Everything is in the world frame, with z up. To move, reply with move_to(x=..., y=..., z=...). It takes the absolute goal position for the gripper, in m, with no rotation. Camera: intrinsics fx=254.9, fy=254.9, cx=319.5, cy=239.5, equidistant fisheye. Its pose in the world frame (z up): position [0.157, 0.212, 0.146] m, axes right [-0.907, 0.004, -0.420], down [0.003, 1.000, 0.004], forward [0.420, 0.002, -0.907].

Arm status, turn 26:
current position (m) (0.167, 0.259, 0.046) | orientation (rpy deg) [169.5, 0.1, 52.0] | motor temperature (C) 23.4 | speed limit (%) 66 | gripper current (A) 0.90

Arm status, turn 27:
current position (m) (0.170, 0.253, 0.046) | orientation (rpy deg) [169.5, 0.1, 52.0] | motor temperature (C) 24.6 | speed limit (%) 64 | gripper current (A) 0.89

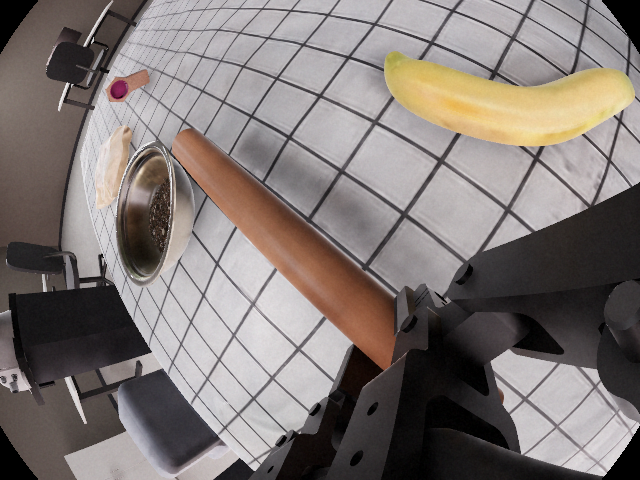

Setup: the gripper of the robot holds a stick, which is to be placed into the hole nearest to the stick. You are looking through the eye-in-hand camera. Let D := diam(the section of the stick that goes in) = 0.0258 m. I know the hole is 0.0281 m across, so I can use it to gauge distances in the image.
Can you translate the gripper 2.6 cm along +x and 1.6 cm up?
move_to(x=0.196, y=0.253, z=0.062)

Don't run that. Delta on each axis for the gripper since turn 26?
(0.003, -0.006, 0.000)
